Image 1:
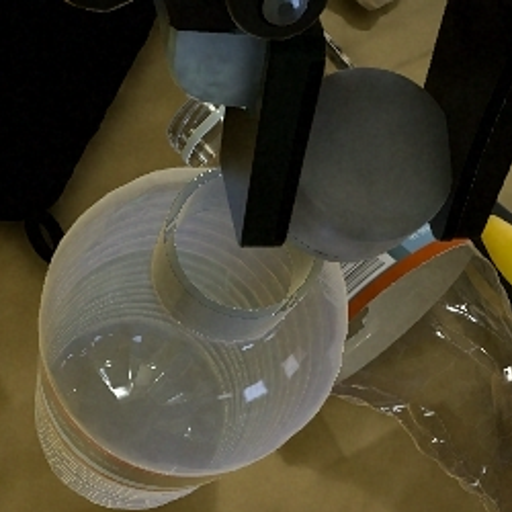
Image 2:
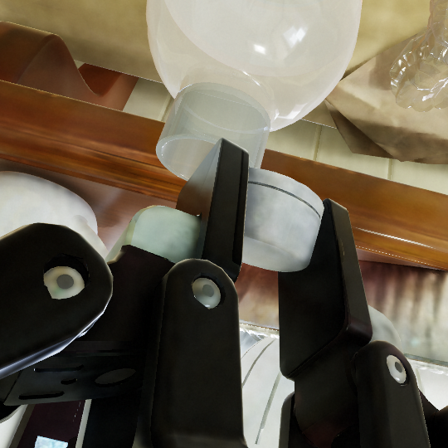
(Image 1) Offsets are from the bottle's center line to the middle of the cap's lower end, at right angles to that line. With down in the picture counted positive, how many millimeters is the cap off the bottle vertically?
-9 mm
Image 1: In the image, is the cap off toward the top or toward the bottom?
Top
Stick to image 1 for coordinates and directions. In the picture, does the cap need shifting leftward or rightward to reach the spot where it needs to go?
It needs shifting leftward.
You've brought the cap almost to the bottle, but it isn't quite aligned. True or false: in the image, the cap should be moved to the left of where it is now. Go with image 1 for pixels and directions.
True
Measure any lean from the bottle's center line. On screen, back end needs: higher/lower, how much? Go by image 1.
Higher, 5°
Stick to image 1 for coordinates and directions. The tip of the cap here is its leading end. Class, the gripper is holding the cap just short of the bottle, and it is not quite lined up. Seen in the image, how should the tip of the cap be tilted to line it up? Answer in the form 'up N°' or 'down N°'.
down 5°
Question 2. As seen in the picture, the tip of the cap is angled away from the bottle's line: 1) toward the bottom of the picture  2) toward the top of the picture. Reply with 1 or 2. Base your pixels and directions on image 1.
2
